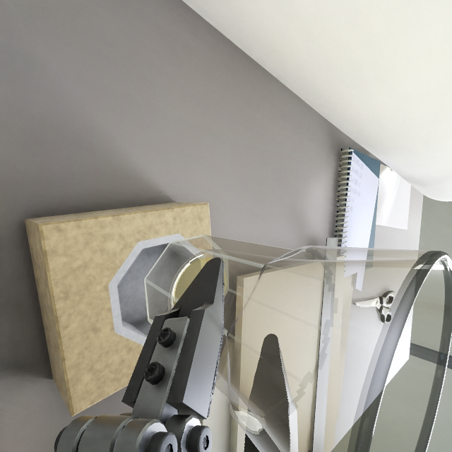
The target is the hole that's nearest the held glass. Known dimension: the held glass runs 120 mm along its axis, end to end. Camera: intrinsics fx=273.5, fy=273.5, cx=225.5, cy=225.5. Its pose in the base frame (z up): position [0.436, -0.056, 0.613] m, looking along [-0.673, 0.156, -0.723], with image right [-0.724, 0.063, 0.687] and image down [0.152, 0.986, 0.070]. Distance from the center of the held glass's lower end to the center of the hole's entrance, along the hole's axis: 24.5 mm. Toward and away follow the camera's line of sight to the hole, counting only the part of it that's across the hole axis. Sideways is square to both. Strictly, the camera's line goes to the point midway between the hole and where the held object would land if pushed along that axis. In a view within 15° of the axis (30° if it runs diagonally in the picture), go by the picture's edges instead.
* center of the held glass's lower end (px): (189,284)
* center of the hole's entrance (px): (165,289)
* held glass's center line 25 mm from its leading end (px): (215,296)
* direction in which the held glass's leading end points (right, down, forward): [-0.67, -0.13, 0.74]
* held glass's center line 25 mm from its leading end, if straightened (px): (216,294)
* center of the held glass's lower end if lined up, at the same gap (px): (186,299)
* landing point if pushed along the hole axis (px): (168,276)

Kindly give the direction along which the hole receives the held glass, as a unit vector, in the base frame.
[0.00, 0.00, -1.00]

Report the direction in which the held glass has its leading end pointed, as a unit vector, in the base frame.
[-0.03, -0.05, -1.00]

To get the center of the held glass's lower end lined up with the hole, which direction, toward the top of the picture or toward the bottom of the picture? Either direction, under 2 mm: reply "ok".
down

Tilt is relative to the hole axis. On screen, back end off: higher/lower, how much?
Lower, 3°

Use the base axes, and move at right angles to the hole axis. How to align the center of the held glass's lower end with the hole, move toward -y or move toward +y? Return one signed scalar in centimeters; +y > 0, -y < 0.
+0.9
